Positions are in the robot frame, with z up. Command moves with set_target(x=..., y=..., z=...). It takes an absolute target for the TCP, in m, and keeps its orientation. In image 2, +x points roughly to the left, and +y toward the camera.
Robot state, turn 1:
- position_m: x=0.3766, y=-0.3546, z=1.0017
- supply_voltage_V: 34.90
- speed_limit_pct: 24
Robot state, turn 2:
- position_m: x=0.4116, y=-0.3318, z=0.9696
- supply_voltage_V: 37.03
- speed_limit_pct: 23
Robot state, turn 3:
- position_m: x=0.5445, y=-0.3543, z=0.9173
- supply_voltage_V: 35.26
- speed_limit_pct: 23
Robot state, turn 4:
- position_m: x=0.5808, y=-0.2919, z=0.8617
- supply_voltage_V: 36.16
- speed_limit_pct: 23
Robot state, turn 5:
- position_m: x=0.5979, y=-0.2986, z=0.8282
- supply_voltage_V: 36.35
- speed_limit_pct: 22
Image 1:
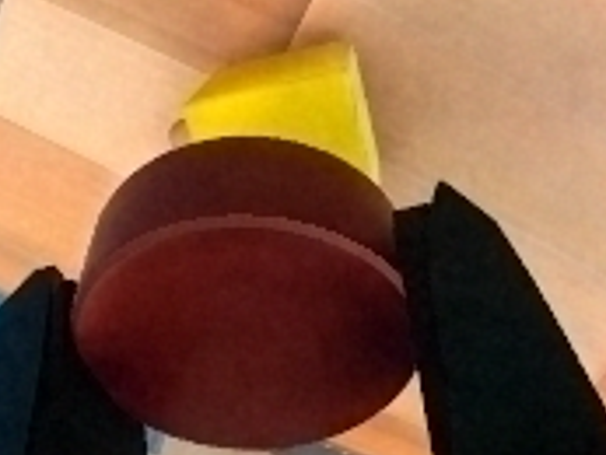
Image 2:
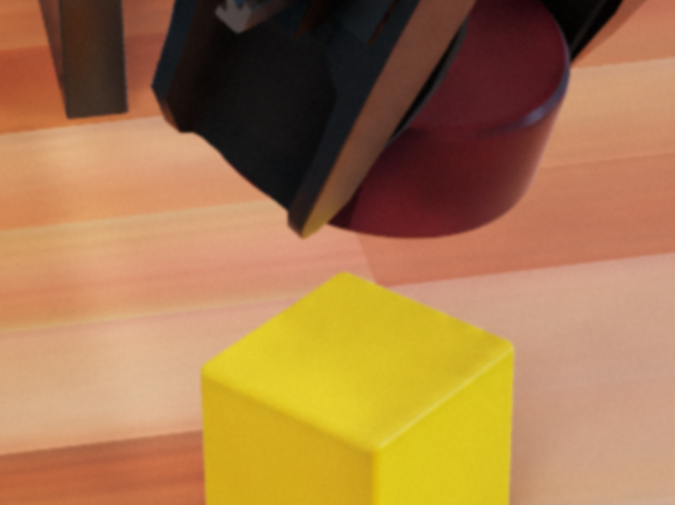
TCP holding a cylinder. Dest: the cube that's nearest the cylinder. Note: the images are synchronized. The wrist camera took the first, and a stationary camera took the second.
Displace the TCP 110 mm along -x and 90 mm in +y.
set_target(x=0.4879, y=-0.2086, z=0.8282)
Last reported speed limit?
22%
